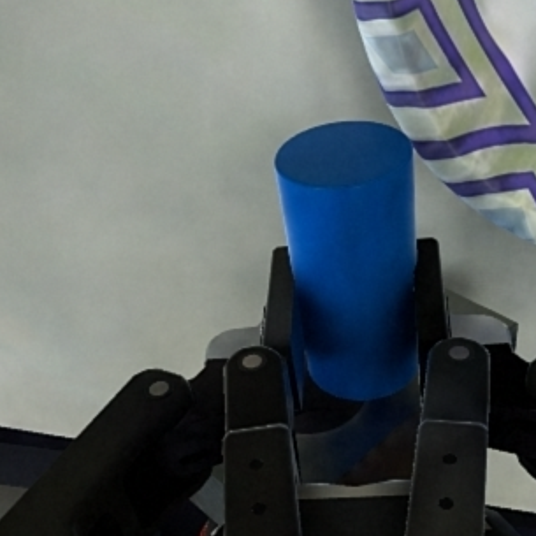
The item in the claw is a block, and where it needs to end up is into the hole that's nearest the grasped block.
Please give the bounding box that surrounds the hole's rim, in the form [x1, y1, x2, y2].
[256, 353, 366, 433]

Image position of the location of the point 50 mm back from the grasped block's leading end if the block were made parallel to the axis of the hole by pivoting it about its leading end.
[351, 195]

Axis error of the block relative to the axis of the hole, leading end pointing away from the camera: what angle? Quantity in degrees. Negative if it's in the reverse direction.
-1

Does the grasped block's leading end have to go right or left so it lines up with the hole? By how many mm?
Left, 14.9 mm

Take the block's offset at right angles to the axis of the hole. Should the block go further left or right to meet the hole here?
left

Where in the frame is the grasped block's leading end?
[363, 361]

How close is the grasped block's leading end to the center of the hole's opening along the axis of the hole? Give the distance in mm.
9.6 mm

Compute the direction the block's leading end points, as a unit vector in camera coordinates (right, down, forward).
[0.11, 0.74, 0.67]

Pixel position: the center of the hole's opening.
[311, 391]

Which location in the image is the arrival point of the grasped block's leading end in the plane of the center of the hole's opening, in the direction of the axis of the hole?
[365, 386]

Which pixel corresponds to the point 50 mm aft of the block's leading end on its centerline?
[347, 193]

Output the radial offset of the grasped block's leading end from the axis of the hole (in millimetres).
14.9 mm
